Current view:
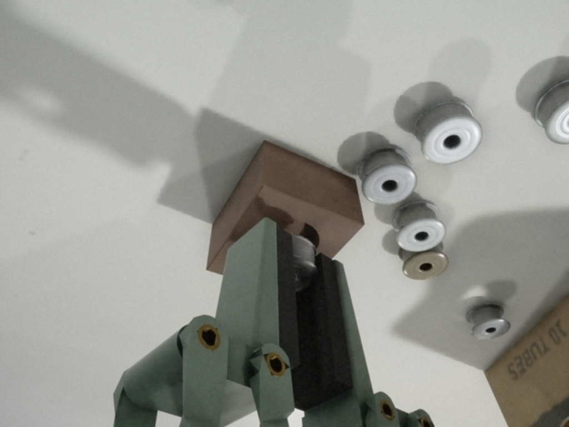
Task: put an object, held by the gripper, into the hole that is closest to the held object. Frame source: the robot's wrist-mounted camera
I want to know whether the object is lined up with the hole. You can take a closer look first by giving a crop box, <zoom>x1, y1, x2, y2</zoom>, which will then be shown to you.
<zoom>210, 160, 330, 280</zoom>
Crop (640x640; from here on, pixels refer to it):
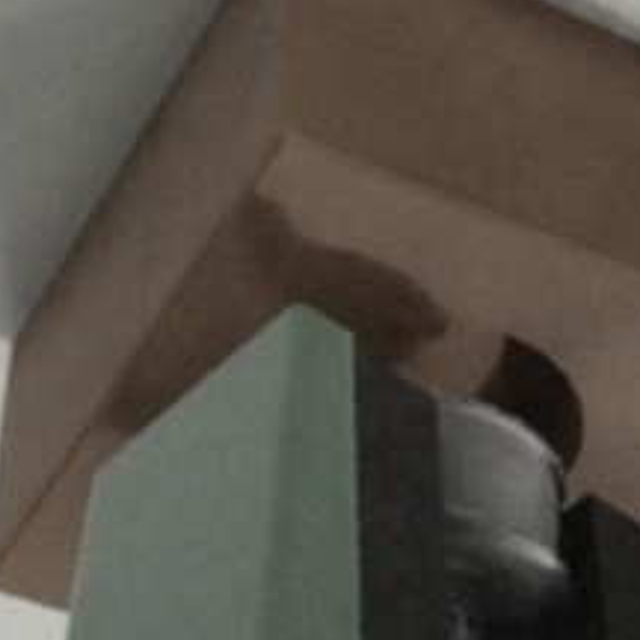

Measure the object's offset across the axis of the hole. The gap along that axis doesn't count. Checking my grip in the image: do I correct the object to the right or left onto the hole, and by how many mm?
Right, 0.8 mm

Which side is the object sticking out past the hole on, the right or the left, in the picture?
left

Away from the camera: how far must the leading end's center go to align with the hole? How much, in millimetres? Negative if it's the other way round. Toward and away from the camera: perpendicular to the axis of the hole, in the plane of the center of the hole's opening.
3.6

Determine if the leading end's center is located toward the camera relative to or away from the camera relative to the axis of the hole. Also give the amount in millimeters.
toward, 3.6 mm
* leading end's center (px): (409, 490)
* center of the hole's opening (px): (419, 434)
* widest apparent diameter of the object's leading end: 310 px
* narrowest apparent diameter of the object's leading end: 202 px
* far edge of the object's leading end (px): (412, 587)
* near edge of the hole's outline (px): (415, 318)
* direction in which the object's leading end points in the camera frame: [-0.02, -0.70, 0.71]
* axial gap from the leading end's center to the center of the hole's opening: 8.5 mm
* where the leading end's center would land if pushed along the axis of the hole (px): (407, 402)
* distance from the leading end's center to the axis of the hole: 3.6 mm
